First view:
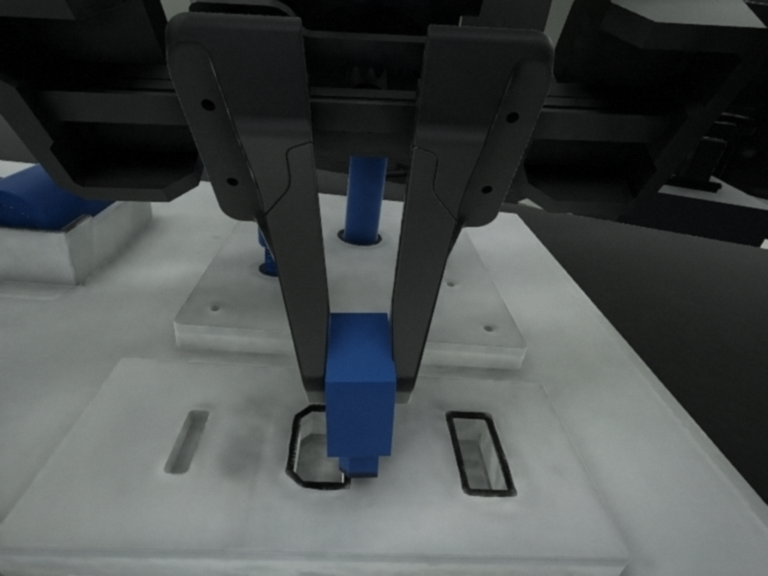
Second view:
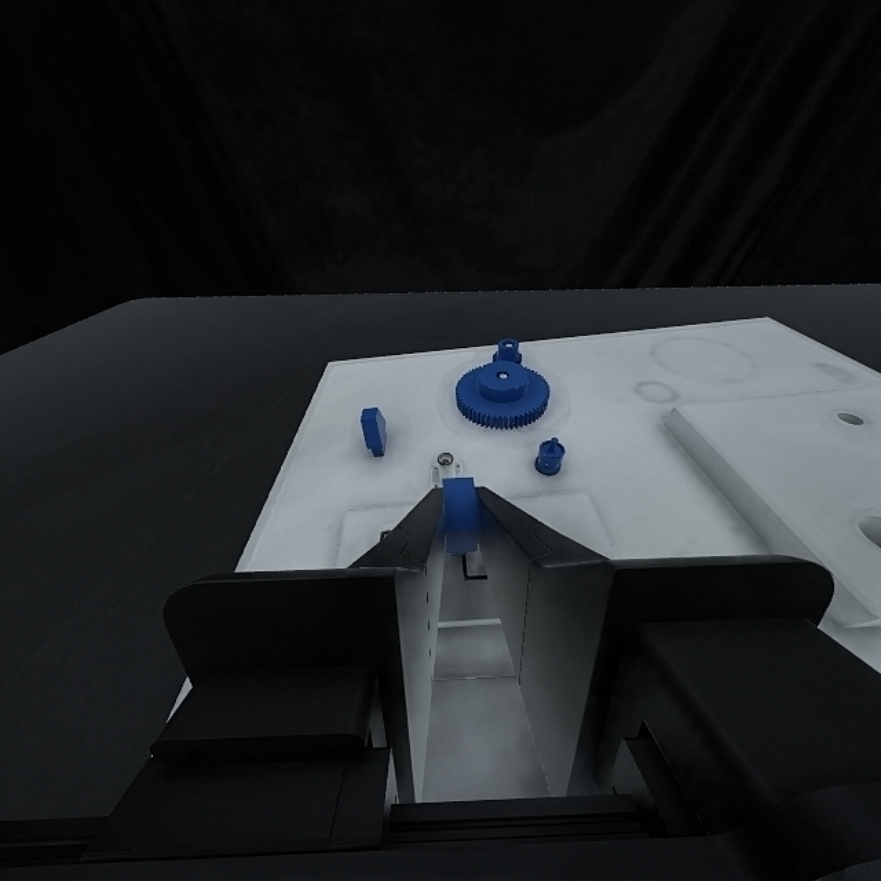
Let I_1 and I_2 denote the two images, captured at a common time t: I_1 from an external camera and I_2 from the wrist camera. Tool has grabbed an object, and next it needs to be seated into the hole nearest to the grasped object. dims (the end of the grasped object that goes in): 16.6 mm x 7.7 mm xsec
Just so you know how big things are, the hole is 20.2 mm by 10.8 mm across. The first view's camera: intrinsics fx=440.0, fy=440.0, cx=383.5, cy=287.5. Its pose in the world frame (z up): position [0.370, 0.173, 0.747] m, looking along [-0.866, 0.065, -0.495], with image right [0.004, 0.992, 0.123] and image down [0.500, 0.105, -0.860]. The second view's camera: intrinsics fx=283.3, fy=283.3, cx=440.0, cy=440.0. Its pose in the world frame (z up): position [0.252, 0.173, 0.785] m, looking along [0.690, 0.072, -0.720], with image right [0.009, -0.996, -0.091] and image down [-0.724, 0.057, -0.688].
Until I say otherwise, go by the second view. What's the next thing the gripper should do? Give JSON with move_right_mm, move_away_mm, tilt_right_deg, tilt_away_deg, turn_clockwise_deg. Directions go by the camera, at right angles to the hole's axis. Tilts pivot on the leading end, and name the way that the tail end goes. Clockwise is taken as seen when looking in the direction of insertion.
{"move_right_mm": 8.0, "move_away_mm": -4.2, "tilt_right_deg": -5, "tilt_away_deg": 1, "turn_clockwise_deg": 1}

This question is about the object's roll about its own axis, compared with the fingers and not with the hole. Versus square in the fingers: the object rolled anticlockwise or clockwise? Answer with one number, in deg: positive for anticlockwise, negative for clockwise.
1.3
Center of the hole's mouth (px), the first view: (321, 442)
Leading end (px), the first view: (357, 444)
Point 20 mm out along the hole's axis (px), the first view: (326, 375)
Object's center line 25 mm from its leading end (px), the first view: (359, 350)
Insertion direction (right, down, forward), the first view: [-0.12, 0.86, 0.50]
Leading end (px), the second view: (458, 535)
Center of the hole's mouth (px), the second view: (477, 550)
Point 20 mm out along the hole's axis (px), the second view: (478, 528)
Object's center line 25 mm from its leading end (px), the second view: (460, 504)
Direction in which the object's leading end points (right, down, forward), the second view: [0.01, 0.68, 0.73]
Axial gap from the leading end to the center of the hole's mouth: 5.4 mm
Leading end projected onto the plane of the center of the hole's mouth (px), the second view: (458, 541)
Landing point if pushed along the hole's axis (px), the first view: (355, 461)

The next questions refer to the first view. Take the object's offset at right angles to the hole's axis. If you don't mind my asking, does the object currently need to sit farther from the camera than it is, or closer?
farther
